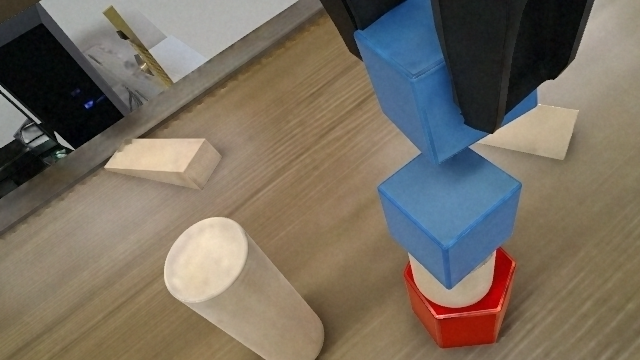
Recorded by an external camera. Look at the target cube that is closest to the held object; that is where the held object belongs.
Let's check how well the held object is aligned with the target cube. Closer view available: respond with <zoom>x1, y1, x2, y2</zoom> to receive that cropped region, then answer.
<zoom>290, 0, 640, 350</zoom>
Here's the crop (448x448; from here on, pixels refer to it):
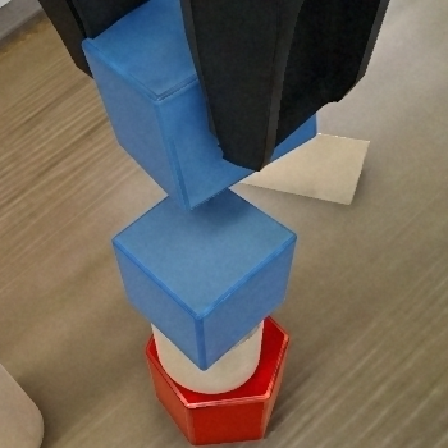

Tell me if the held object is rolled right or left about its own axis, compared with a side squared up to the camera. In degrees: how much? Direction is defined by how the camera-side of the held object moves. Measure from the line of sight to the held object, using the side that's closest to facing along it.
Right, 27 degrees

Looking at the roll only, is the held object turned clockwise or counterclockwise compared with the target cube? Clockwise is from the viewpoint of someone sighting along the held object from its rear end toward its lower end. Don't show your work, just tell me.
Clockwise

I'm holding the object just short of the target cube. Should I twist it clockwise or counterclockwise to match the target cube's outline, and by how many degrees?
Counterclockwise, 11 degrees.

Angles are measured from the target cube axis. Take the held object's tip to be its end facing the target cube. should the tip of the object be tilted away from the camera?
yes

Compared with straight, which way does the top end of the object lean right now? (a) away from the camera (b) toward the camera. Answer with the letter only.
a

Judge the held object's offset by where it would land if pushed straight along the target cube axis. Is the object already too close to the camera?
No

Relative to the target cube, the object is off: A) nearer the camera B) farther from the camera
B

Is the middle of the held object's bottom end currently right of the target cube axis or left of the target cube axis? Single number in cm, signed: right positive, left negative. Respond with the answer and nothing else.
0.27

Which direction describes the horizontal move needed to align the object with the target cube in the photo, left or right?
Left

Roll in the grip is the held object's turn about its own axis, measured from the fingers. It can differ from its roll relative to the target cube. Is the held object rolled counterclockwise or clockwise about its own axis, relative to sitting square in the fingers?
Clockwise

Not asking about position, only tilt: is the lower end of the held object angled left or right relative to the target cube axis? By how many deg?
Right, 7 degrees

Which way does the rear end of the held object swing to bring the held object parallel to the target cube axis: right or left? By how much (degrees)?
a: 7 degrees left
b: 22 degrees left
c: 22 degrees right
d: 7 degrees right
d

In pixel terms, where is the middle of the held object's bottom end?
[209, 140]

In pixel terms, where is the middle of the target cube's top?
[199, 237]

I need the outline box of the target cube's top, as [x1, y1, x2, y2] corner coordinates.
[107, 167, 302, 321]

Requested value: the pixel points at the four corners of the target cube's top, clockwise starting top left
[107, 239], [201, 167], [302, 234], [198, 321]

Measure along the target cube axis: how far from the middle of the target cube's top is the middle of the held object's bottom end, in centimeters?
1.23 cm

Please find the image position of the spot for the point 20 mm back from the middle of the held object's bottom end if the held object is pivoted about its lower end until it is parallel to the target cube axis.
[207, 64]

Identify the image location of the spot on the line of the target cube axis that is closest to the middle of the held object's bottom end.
[197, 201]

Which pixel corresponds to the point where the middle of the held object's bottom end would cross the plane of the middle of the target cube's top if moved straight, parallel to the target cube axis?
[210, 178]
